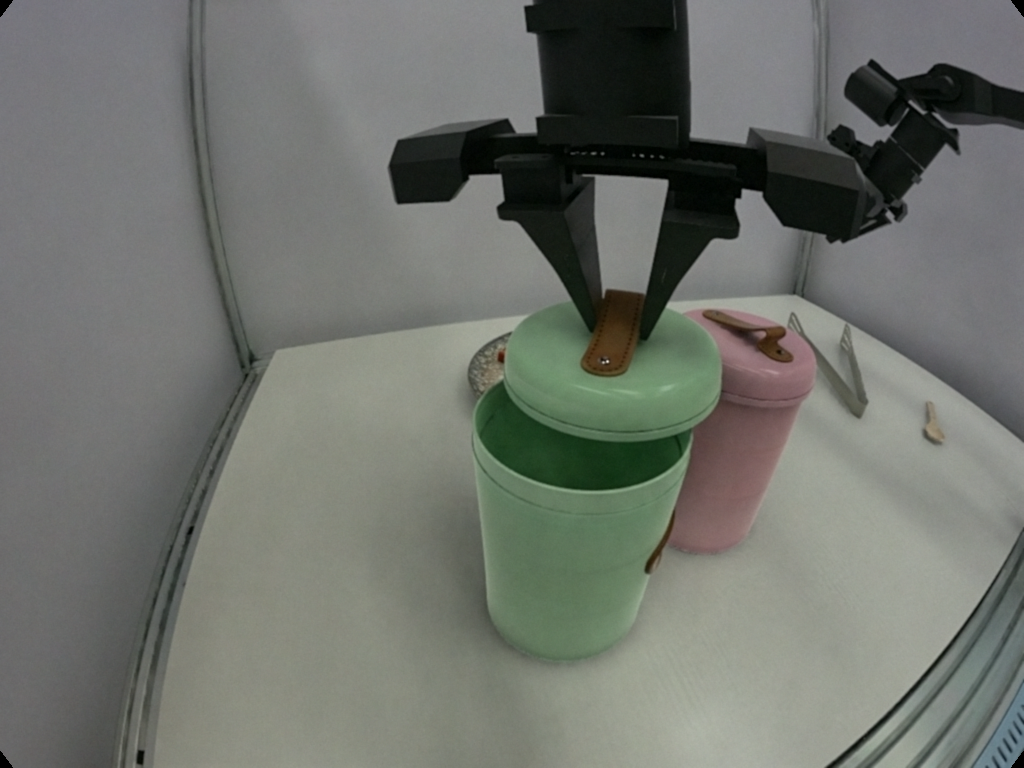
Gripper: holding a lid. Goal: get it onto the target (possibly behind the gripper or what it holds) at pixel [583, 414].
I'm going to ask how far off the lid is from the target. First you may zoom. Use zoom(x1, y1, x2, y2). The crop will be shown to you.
zoom(400, 150, 780, 530)
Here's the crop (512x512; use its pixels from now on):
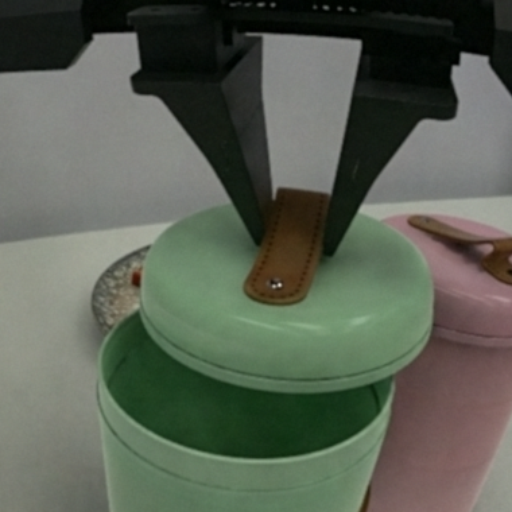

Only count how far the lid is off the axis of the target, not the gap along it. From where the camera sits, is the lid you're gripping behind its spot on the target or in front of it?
Behind

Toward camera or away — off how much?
31 mm away from the camera.

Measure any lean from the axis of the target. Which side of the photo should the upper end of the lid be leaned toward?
The right.

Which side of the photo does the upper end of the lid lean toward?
The left.

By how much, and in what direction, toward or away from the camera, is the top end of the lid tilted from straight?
2.4° toward the camera

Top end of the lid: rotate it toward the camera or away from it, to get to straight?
Away
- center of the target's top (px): (247, 355)
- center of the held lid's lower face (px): (286, 298)
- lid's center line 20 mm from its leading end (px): (289, 251)
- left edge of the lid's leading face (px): (144, 289)
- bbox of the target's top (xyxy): [96, 285, 394, 462]
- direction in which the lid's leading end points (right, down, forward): [0.06, 0.84, 0.54]
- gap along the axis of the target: 7 mm
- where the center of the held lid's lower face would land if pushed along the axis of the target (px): (284, 314)
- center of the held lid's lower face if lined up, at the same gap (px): (249, 338)
